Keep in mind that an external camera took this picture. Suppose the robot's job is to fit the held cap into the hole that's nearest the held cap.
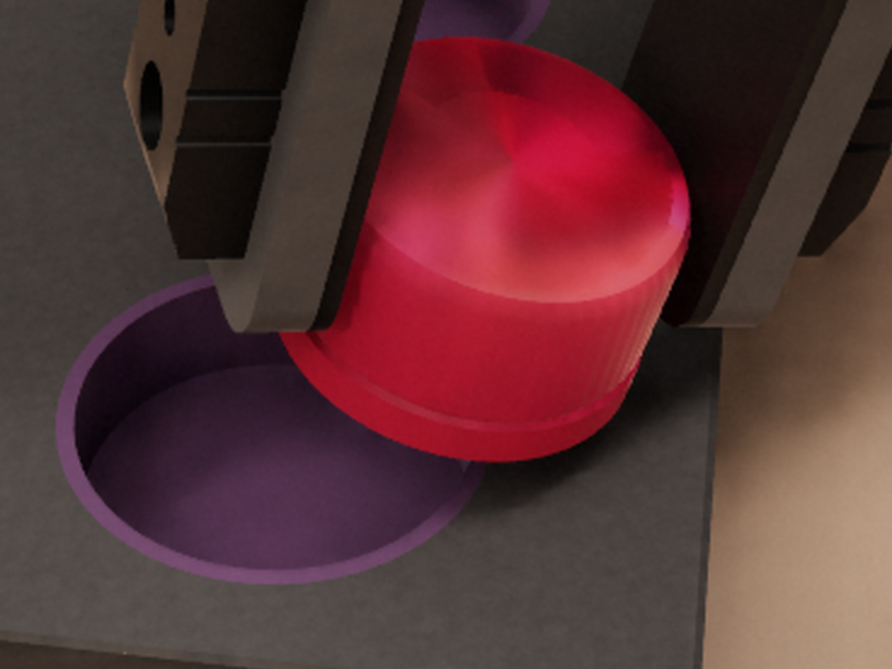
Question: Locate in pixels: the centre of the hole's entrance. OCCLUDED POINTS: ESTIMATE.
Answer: (274, 417)

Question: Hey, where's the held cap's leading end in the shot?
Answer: (454, 317)

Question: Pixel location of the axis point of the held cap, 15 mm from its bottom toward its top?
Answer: (506, 182)

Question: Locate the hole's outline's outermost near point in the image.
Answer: (265, 570)

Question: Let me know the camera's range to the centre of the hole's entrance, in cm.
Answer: 23.3 cm

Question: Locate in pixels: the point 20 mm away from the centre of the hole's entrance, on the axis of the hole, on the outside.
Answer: (274, 232)

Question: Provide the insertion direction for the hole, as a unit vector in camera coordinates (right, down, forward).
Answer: [0.02, 0.65, 0.76]

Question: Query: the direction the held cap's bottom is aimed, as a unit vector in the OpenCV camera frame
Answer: [-0.20, 0.61, 0.77]

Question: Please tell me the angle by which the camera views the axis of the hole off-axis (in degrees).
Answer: 45°

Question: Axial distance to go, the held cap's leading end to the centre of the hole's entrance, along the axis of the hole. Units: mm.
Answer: 9 mm

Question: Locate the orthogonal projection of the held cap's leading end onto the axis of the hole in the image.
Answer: (274, 339)

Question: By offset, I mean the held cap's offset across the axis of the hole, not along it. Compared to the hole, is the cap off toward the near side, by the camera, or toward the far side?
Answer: Toward the far side, 3 mm.

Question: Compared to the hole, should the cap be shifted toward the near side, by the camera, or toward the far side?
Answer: Toward the near side, 3 mm.

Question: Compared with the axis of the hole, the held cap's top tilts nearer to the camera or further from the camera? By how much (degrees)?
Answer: nearer, 2°

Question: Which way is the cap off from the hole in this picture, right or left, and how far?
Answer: Right, 14 mm

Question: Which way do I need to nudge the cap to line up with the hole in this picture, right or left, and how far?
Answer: Left, 14 mm

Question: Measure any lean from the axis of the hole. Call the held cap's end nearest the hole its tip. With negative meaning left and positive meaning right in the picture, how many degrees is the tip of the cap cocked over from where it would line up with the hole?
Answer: -13°

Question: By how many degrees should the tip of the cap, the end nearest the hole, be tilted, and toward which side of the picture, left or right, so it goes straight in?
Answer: 13° to the right
